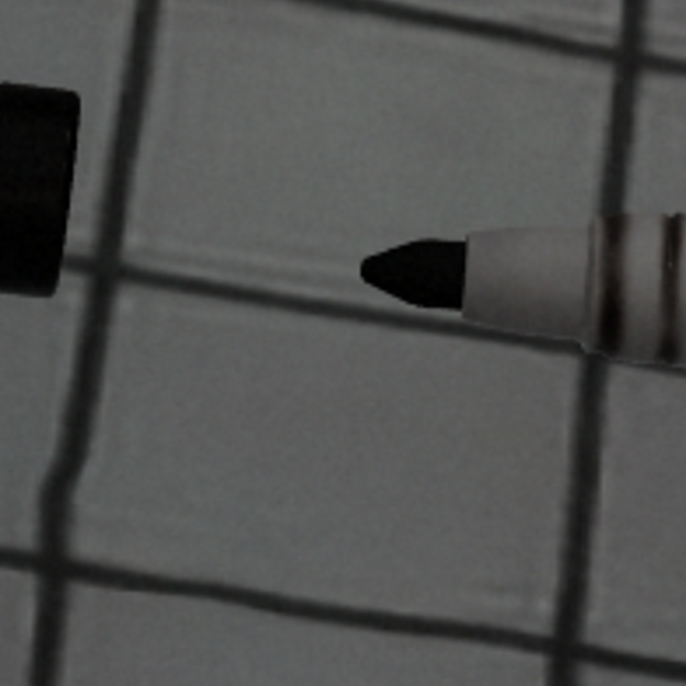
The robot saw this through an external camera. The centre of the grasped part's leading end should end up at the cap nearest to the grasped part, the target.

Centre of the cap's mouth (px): [68, 195]
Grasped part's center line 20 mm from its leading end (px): [619, 285]
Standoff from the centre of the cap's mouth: 23.1 mm
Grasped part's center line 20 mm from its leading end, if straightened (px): [616, 300]
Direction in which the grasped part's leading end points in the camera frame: [-1.00, -0.07, -0.05]
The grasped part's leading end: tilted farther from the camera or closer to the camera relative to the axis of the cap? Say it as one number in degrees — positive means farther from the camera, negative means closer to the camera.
3
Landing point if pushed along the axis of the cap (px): [62, 232]
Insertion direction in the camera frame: [-0.99, -0.12, -0.09]
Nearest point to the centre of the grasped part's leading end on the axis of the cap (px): [367, 232]
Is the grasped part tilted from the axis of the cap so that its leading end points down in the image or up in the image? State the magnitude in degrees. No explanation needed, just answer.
Down, 3 deg
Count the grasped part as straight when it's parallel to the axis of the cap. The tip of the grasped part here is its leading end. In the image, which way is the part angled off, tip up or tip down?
Tip down
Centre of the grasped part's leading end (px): [360, 269]
